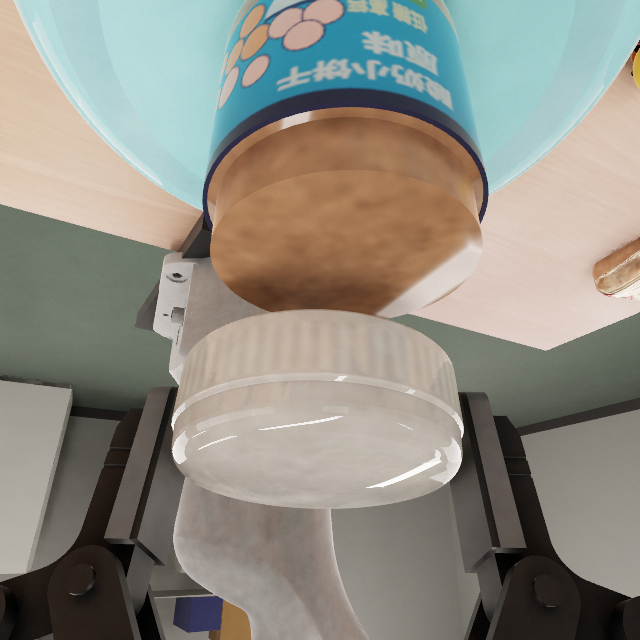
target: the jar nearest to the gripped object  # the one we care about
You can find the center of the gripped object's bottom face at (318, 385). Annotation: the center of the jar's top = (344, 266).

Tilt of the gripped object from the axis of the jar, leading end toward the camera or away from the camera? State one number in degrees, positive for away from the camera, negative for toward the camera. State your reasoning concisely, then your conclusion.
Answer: If it were straight, the gripped object would be seen about 72° from end-on
It's seen about 63° from end-on
Its tail end leans 72 - 63 = 9° toward the camera, so its leading end points away from the camera
Answer: 9

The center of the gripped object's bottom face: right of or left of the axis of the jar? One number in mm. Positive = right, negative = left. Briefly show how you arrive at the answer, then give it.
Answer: Leading end at (318, 385), jar at (344, 266)
Gap along the axis ≈ 21.0 mm
Pushed straight on, it lands at (318, 315)
Its miss has a component of 25.6 px left
Scale that way ≈ 3.83 px/mm
Offset = 25.6 / 3.83 = 6.7 mm
Answer: -6.7

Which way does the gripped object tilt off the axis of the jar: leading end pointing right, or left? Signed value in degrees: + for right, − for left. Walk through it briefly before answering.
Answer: Leading end at (318, 385)
20 mm back along its center line: (316, 460)
If it were straight, that would be at (318, 463)
The difference has a component of 1.0 px left
At about 4.1 px/mm, that's 1.0 / 4.1 = 0.2 mm
Its tail end leans asin(0.2 / 20) = 1° that way, so its leading end points right
Answer: 1

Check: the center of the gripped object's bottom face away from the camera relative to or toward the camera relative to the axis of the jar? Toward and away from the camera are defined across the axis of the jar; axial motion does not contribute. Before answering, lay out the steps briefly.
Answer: Leading end at (318, 385), jar at (344, 266)
Gap along the axis ≈ 21.0 mm
Pushed straight on, it lands at (318, 315)
Its miss has a component of 48.0 px away from the camera
Scale that way ≈ 1.88 px/mm
Offset = 48.0 / 1.88 = 25.5 mm
Answer: Away

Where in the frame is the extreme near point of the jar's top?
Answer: (348, 168)

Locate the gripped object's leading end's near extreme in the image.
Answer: (314, 307)

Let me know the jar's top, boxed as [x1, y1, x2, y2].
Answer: [209, 169, 482, 323]

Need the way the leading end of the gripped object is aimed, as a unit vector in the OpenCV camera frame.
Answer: [0.02, -0.82, 0.57]

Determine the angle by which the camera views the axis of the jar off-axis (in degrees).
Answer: 57 degrees

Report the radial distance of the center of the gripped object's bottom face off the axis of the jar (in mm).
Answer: 26.5 mm
